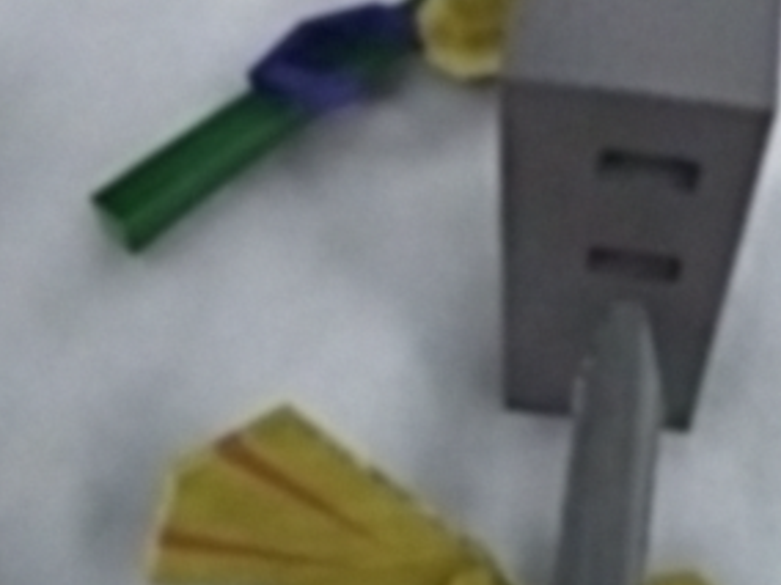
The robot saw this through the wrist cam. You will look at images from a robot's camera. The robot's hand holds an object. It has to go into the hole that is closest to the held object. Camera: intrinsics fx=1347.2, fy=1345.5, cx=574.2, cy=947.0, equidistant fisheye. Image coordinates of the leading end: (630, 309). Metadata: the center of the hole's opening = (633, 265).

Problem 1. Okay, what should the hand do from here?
Tilt the object's rear end 3° away from the camera, pivoting on its leading end. Twist it 5° clockwise, as seen from its rear end. Shift the object 3.9 mm towards the camera. Then push it straight in.
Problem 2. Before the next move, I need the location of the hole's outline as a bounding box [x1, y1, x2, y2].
[586, 245, 683, 285]
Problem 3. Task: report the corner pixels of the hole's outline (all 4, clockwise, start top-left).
(588, 245), (683, 257), (677, 285), (586, 273)
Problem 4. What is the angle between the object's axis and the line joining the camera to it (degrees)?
55
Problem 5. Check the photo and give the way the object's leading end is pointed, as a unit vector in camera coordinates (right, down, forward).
[0.11, -0.98, 0.13]
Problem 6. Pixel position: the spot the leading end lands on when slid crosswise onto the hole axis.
(630, 292)
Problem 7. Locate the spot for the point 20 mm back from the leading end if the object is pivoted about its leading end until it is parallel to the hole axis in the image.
(613, 450)
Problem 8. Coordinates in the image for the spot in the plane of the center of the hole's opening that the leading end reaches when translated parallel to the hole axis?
(634, 282)
